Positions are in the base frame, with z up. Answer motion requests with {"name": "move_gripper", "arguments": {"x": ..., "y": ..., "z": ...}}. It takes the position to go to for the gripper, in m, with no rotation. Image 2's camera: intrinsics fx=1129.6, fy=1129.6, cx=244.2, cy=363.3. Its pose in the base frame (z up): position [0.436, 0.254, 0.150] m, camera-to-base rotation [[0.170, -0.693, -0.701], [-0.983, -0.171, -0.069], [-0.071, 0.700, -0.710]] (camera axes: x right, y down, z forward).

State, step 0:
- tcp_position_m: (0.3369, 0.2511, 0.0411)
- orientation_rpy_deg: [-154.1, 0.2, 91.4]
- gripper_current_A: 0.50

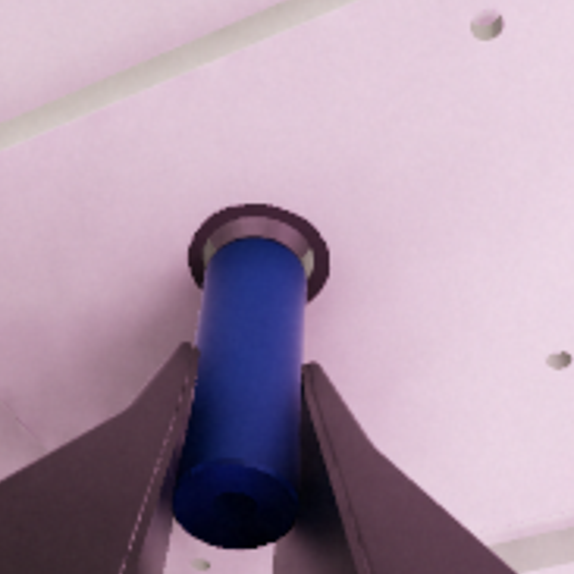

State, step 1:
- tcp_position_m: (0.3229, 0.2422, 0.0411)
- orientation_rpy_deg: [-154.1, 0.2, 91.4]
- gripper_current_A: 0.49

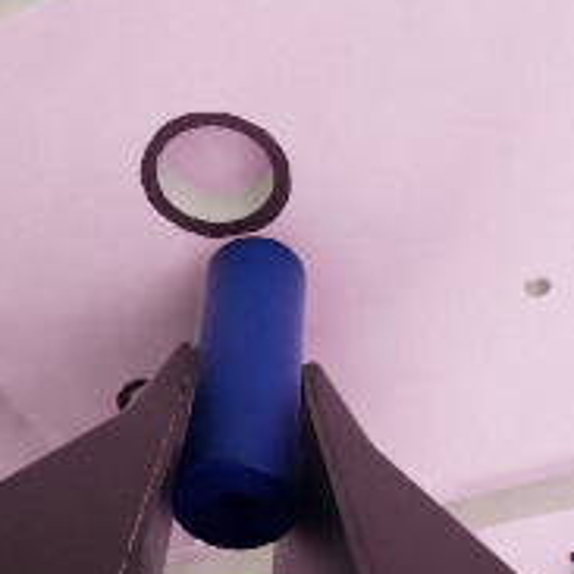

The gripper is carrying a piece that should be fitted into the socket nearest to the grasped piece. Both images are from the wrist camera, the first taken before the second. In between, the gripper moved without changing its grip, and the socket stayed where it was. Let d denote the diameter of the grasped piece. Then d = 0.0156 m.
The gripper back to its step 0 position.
{"name": "move_gripper", "arguments": {"x": 0.3369, "y": 0.2511, "z": 0.0411}}
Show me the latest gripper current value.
0.49 A
